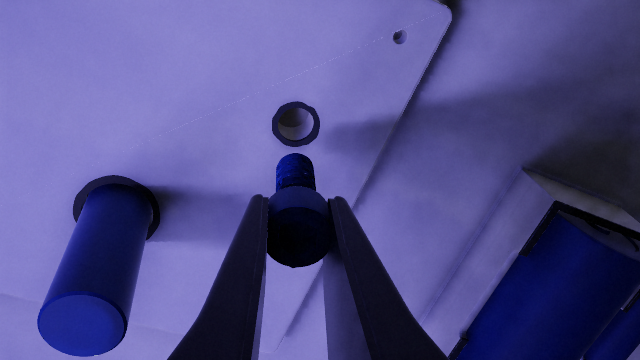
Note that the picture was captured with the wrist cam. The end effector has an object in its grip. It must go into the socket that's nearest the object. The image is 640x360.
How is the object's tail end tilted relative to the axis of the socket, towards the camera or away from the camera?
Towards
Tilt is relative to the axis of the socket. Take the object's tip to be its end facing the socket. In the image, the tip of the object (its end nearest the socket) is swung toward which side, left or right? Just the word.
right
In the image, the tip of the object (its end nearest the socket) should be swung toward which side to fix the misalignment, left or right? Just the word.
left
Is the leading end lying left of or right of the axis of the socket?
Left
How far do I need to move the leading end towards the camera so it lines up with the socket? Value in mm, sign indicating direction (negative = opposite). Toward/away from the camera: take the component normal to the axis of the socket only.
3
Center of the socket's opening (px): (296, 125)
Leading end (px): (295, 168)
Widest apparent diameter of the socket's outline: 36 px
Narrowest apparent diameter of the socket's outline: 33 px
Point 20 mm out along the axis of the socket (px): (307, 160)
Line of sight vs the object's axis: 26°
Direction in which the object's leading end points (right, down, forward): [-0.04, -0.45, 0.89]
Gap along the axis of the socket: 17 mm
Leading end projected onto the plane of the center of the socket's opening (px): (287, 138)
